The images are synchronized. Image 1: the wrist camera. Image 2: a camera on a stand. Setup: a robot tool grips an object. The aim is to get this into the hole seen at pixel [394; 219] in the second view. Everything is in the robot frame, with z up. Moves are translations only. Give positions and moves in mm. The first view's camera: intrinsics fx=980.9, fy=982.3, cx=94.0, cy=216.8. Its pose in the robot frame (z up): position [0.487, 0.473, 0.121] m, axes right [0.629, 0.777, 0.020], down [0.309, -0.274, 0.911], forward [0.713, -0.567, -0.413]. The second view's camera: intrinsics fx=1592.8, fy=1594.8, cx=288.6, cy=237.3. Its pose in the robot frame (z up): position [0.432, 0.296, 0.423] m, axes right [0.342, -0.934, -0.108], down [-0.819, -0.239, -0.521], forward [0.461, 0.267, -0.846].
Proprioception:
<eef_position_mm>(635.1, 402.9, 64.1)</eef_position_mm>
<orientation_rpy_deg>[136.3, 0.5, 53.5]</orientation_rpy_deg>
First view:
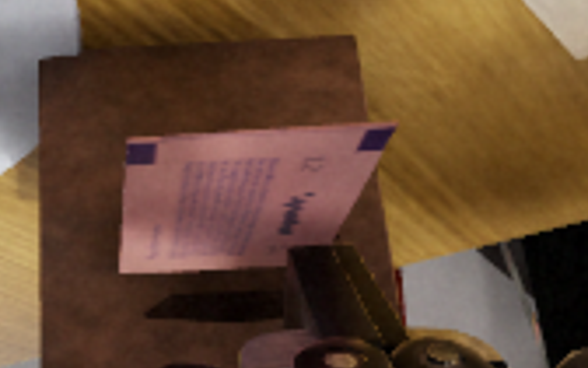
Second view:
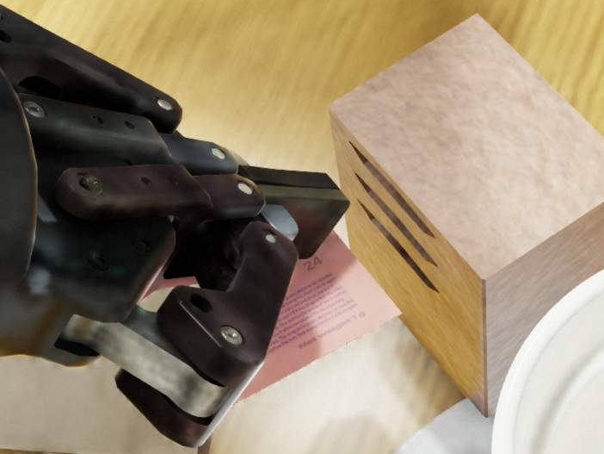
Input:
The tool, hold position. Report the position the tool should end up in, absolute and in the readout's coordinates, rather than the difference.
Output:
(635.1, 402.9, 64.1)

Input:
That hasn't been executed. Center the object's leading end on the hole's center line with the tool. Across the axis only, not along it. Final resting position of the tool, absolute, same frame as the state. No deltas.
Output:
(638.5, 407.6, 66.4)
